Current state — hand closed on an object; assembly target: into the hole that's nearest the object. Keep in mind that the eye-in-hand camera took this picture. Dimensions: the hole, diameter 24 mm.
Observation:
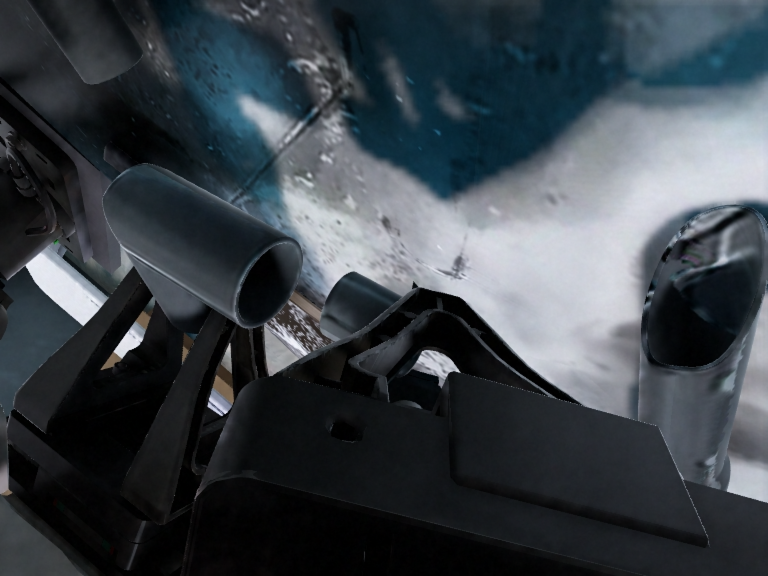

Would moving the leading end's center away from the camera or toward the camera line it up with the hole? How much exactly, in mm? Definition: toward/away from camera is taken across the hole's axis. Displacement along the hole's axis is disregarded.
Toward, 4.7 mm
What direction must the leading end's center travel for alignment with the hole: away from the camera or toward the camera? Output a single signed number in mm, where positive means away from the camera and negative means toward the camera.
-4.7
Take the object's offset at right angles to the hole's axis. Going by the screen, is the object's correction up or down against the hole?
The correction is down on the screen.
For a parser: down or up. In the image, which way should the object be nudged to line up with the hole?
down
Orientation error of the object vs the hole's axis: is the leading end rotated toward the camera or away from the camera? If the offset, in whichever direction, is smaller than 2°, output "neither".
neither
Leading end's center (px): x=338, y=302
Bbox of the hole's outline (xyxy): [239, 243, 299, 322]
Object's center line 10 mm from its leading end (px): x=369, y=319
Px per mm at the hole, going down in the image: 3.7
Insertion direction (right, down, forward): [-0.82, -0.45, 0.35]
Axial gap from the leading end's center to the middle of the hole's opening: 18.1 mm
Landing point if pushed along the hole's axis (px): x=287, y=273
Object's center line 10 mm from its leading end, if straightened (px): x=368, y=319
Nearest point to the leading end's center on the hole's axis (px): x=323, y=314
